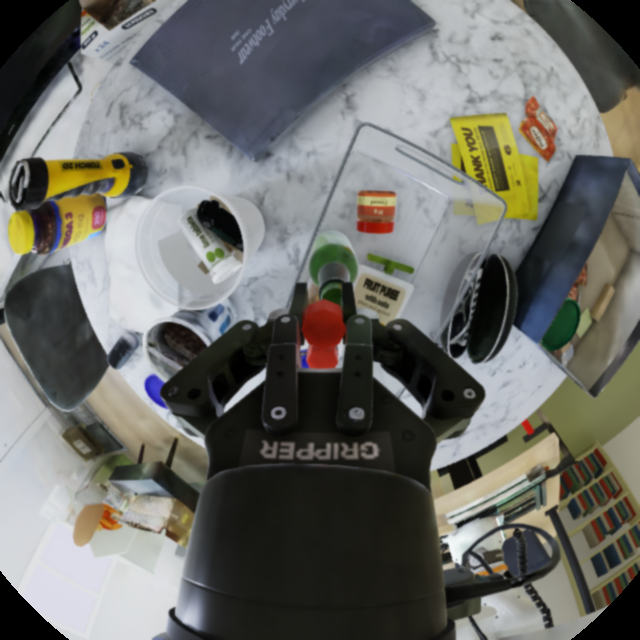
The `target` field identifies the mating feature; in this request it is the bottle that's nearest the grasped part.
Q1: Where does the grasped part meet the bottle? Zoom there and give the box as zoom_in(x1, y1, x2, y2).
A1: zoom_in(270, 260, 370, 360)
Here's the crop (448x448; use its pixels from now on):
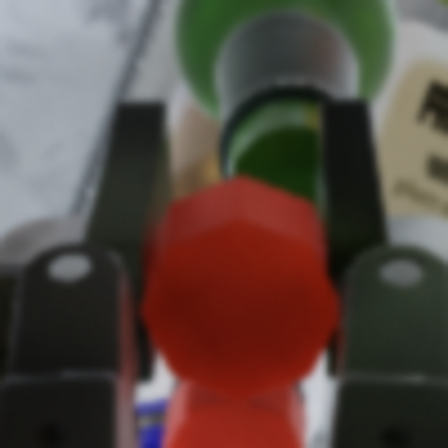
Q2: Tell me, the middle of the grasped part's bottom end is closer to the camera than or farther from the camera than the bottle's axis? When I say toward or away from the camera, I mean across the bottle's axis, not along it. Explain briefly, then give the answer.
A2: Leading end at (242, 267), bottle at (294, 188)
Gap along the axis ≈ 31.7 mm
Pushed straight on, it lands at (245, 175)
Its miss has a component of 13.4 px closer to the camera
Scale that way ≈ 6.13 px/mm
Offset = 13.4 / 6.13 = 2.2 mm
Answer: closer
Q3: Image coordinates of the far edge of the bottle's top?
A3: (294, 249)
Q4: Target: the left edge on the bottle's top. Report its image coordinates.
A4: (228, 189)
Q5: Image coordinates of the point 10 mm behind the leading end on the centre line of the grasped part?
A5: (240, 299)
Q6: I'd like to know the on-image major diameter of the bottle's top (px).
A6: 132
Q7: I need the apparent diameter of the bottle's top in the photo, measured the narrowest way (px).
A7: 122
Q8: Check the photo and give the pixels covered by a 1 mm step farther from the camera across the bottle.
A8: 6.1
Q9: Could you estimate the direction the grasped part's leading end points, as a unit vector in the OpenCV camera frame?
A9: [0.03, -0.38, 0.92]
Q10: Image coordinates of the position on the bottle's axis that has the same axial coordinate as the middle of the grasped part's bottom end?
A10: (299, 282)
